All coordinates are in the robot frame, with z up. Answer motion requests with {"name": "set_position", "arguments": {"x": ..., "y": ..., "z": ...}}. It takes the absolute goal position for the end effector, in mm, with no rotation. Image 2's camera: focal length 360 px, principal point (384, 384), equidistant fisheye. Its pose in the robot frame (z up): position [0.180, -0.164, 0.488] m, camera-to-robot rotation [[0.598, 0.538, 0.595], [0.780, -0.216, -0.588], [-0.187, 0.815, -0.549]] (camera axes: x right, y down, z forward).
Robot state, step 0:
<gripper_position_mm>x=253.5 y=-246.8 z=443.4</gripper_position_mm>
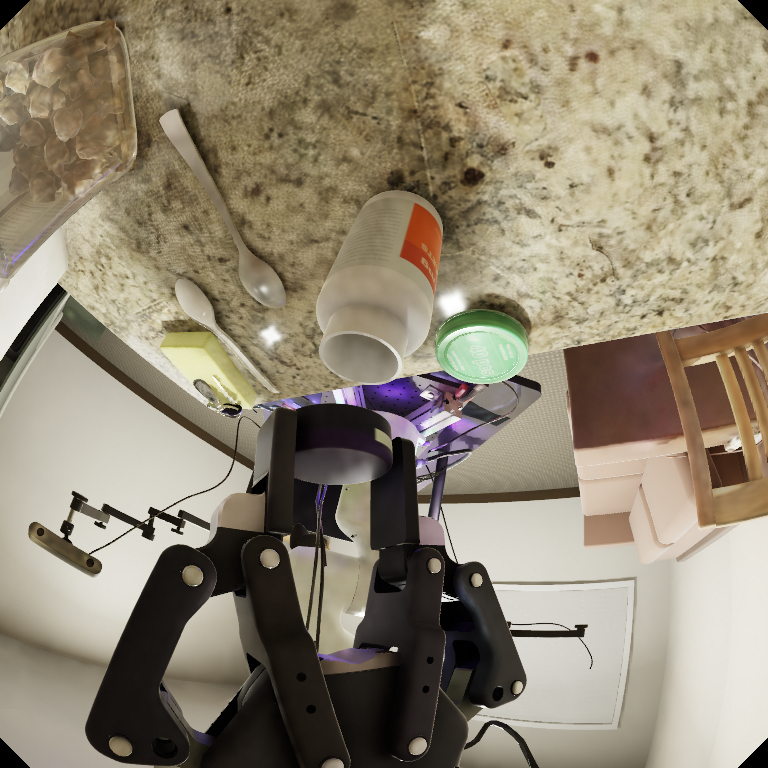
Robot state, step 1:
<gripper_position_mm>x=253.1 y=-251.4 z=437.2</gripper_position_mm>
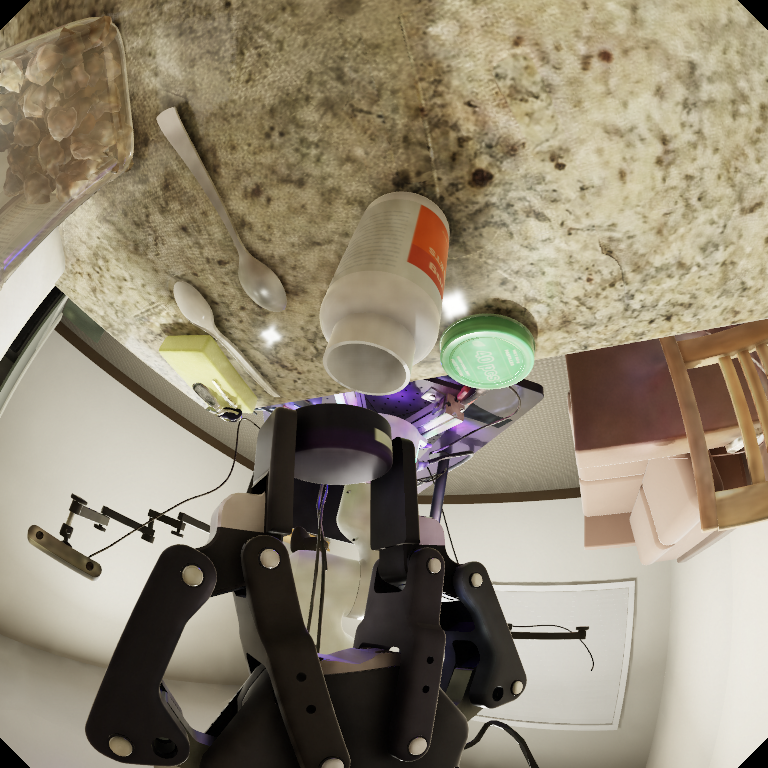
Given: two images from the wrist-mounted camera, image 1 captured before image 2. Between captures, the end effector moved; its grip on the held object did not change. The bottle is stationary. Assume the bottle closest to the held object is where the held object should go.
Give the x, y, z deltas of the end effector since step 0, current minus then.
x=-0.4 y=-4.6 z=-6.2

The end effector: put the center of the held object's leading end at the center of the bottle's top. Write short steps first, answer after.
Now at x=253.1 y=-251.4 z=437.2
Move by x=0.7 y=7.0 z=-25.1
x: 253.1 + 0.7 = 253.8
y: -251.4 + 7.0 = -244.4
z: 437.2 - 25.1 = 412.1
=> {"name": "set_position", "arguments": {"x": 253.8, "y": -244.4, "z": 412.1}}

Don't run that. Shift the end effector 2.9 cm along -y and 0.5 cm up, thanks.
{"name": "set_position", "arguments": {"x": 253.1, "y": -280.4, "z": 442.2}}
